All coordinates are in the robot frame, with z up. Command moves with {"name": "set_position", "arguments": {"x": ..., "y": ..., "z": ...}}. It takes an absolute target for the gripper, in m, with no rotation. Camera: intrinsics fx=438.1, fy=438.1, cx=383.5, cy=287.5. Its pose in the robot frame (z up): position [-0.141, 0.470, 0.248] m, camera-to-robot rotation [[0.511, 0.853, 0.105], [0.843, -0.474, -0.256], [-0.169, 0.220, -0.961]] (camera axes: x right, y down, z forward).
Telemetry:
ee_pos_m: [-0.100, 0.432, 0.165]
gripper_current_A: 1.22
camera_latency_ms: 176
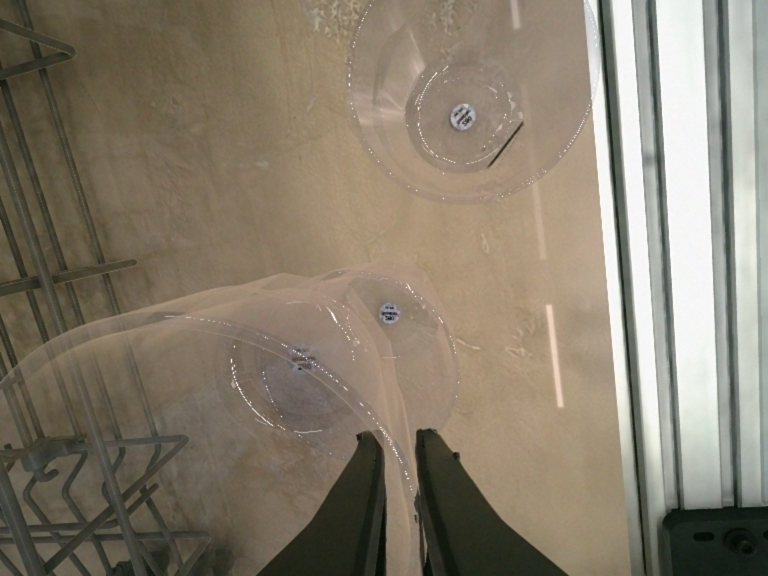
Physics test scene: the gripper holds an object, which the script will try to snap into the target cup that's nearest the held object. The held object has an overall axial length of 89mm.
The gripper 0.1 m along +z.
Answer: {"name": "set_position", "arguments": {"x": -0.100, "y": 0.432, "z": 0.265}}
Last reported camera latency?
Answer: 176 ms
